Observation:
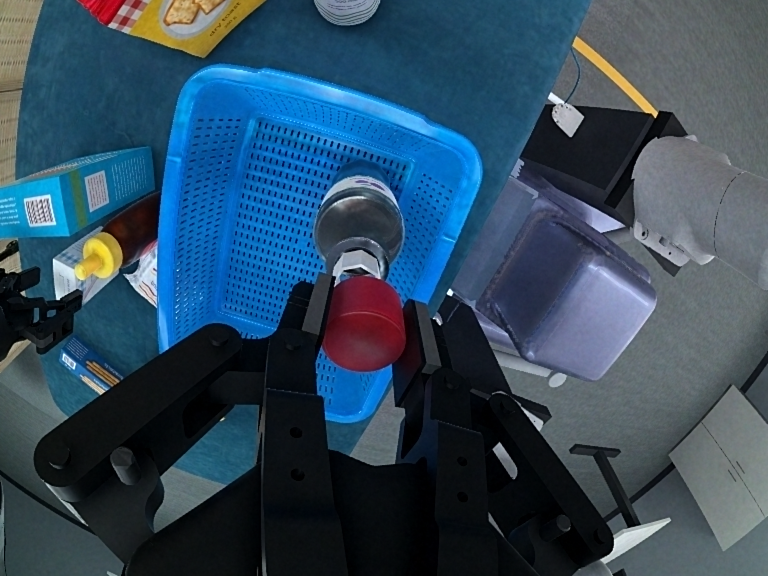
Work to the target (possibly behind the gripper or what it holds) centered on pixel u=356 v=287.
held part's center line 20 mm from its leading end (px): (362, 343)
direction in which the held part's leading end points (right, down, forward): [-0.04, -0.54, 0.84]
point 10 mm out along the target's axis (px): (356, 297)
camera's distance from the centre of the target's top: 16.6 cm
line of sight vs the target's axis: 28 degrees
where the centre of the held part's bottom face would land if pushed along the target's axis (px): (363, 272)
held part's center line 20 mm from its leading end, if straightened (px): (363, 339)
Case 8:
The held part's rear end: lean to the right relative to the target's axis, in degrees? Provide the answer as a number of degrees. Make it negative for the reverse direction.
-1
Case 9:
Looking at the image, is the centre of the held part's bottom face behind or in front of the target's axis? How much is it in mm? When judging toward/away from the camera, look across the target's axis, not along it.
in front, 8 mm
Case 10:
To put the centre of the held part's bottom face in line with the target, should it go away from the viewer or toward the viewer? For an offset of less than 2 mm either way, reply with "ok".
away
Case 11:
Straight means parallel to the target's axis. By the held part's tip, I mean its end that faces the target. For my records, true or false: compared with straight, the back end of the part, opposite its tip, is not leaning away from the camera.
False
